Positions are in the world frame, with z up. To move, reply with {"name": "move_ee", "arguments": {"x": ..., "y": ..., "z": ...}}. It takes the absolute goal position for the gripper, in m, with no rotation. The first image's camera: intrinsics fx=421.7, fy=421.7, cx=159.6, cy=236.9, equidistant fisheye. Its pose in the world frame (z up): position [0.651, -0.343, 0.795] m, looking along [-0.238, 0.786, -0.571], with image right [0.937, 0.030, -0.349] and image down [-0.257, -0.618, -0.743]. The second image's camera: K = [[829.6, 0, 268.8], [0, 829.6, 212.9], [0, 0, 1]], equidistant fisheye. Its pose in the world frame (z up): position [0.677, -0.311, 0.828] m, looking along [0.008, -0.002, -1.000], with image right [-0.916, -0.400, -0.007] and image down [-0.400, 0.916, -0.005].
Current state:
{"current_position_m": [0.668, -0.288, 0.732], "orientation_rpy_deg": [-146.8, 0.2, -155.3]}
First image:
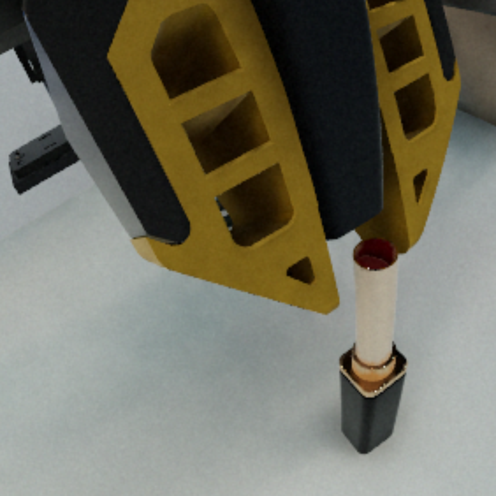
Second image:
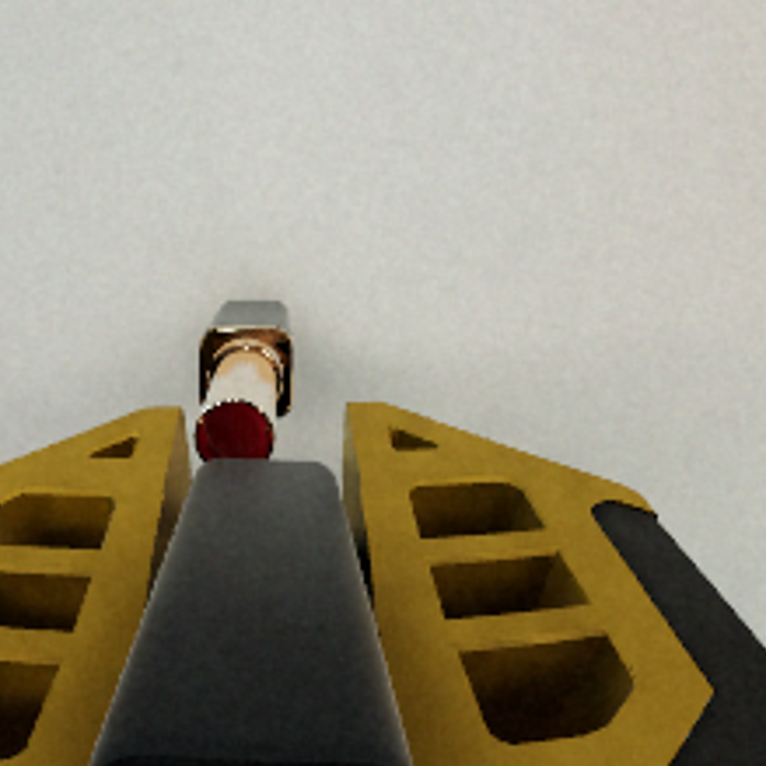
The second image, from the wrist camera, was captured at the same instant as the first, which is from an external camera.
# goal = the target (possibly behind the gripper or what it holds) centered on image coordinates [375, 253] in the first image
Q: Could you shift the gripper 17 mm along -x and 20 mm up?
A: {"name": "move_ee", "arguments": {"x": 0.651, "y": -0.288, "z": 0.752}}
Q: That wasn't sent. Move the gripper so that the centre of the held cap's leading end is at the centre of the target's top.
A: {"name": "move_ee", "arguments": {"x": 0.674, "y": -0.293, "z": 0.722}}
